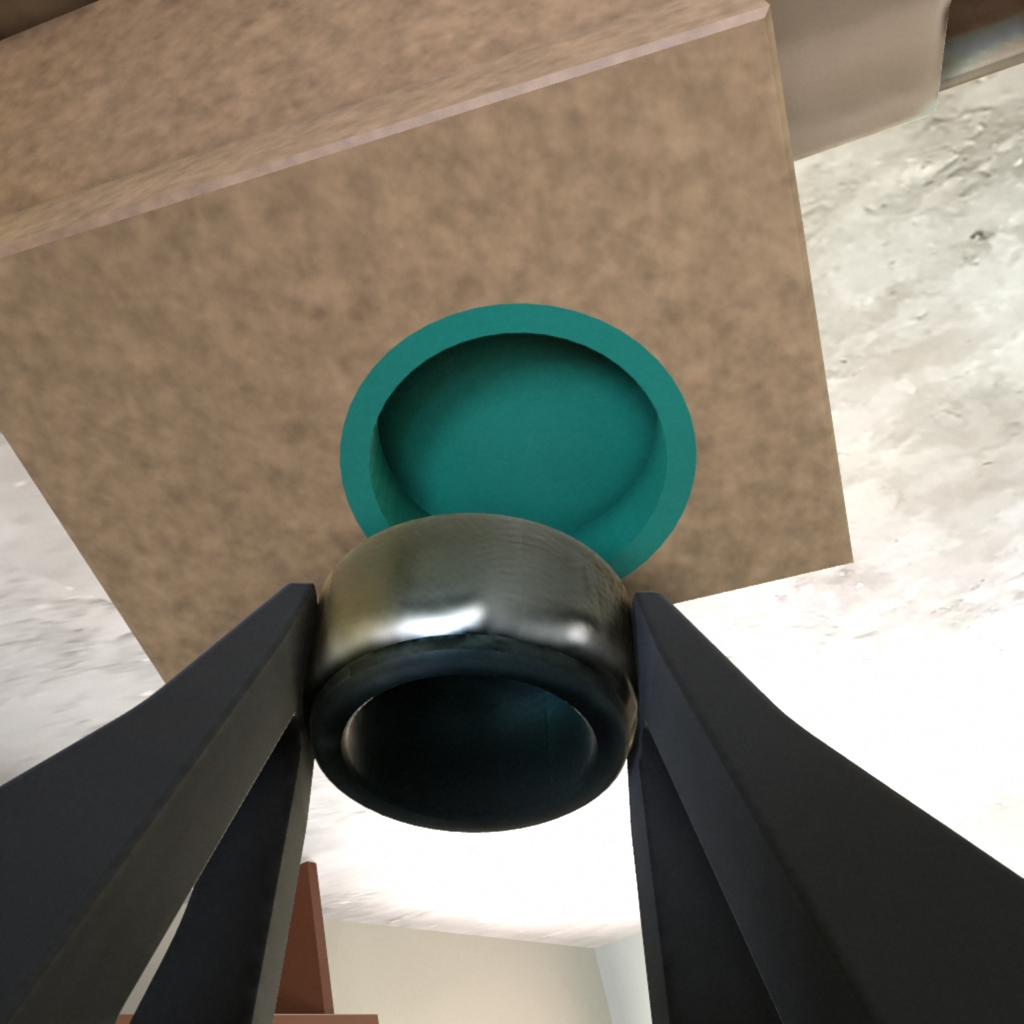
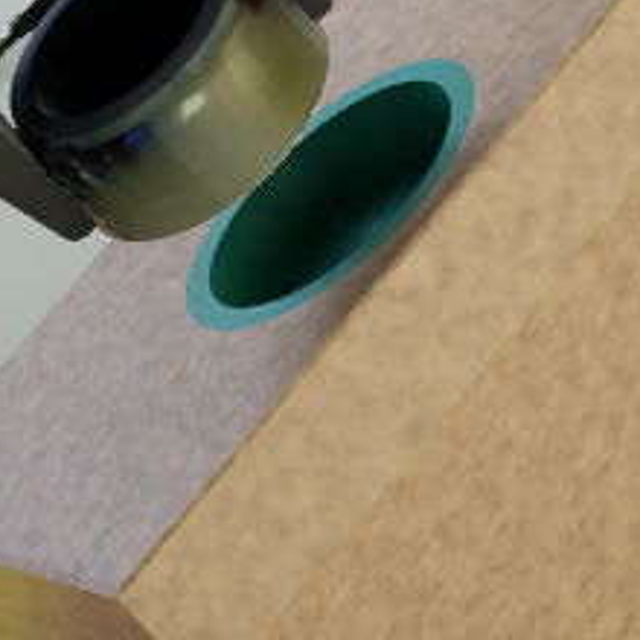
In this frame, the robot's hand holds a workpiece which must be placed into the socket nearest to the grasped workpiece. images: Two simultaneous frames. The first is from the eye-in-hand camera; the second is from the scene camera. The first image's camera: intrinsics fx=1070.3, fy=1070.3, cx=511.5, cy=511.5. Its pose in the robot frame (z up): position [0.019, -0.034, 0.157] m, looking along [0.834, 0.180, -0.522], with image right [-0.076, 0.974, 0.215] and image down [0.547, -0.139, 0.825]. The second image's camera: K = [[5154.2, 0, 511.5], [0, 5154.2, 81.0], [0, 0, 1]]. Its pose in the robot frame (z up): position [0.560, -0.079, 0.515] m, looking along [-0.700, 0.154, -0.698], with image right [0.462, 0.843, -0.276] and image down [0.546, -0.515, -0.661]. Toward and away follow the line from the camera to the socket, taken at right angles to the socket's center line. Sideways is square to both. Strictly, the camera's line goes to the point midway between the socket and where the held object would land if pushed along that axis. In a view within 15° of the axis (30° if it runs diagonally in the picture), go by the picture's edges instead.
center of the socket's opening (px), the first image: [518, 469]
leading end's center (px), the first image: [475, 619]
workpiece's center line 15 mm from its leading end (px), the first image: [470, 729]
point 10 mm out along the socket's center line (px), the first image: [519, 515]
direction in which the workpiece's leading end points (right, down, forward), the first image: [0.01, -0.69, 0.73]
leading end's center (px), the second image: [211, 127]
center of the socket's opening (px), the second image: [329, 192]
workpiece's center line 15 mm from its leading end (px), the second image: [133, 45]
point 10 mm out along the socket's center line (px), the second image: [276, 135]
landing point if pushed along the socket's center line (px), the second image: [316, 240]
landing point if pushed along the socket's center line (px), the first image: [478, 522]
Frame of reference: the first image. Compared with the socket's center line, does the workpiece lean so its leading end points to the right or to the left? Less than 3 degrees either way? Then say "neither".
neither
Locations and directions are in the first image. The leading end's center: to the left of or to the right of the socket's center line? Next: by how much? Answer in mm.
left, 4.9 mm
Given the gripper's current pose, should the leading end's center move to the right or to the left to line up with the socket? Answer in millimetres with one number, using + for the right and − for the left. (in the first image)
4.9
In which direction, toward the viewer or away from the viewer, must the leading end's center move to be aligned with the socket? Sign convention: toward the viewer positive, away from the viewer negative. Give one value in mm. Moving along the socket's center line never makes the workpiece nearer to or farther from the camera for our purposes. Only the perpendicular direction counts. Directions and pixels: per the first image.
8.0
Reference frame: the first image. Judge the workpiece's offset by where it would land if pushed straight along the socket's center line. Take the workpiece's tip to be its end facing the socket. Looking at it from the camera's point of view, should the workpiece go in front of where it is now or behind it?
front
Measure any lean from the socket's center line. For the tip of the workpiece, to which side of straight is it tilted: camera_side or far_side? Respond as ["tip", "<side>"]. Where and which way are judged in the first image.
["tip", "camera_side"]
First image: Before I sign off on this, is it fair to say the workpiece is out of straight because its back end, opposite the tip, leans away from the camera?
Yes
